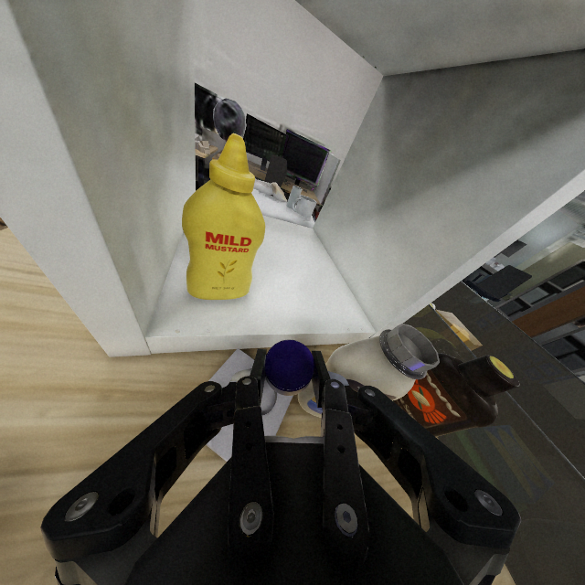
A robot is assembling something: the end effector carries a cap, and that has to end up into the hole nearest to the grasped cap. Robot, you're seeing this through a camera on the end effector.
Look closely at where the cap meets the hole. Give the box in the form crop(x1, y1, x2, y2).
crop(200, 300, 340, 440)
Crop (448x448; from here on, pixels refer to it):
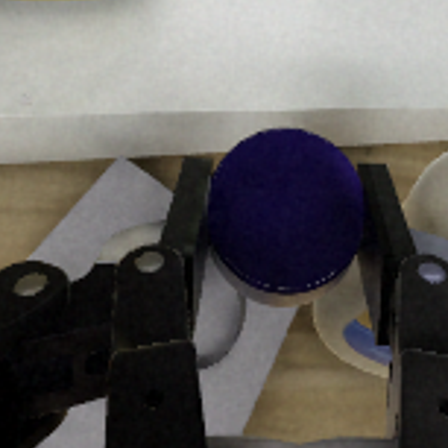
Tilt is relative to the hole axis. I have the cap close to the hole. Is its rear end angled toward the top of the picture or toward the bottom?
Bottom
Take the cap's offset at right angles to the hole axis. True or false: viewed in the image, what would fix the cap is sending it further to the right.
False
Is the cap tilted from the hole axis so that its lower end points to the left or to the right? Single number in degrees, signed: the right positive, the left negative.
+16.2
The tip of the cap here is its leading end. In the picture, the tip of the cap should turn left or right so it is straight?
left
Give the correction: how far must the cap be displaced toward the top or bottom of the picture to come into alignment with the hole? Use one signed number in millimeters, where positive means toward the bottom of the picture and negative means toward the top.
-2 mm
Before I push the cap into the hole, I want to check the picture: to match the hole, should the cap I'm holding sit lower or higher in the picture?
higher
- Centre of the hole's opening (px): (191, 303)
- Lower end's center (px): (283, 219)
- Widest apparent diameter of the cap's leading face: 162 px
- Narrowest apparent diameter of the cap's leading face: 153 px
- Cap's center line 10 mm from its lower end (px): (285, 207)
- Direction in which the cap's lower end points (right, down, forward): [-0.07, 0.65, 0.76]
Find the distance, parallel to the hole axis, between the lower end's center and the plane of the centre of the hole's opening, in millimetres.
Unclear from this far: about 80 to 104 mm. A closer look would settle it.
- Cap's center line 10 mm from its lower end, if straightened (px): (296, 204)
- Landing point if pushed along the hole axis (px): (205, 311)
